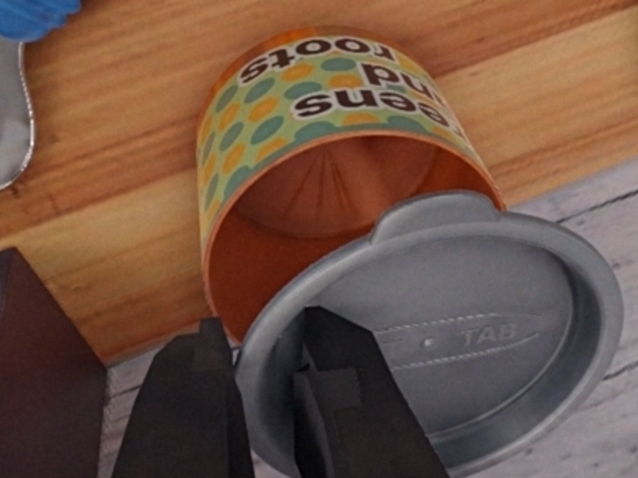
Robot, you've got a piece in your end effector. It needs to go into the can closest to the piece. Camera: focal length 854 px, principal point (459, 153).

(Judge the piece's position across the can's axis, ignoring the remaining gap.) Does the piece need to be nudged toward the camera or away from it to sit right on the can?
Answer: Away from it
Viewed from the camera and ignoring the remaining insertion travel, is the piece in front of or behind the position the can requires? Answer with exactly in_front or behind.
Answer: in_front
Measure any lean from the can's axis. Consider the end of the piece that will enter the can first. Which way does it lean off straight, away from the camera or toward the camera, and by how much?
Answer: Toward the camera, 5°
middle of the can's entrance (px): (363, 264)
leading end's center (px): (428, 341)
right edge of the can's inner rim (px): (504, 219)
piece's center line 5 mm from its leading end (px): (435, 364)
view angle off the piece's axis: 51 deg
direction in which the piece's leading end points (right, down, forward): [-0.27, -0.58, 0.77]
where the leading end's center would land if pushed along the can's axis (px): (389, 228)
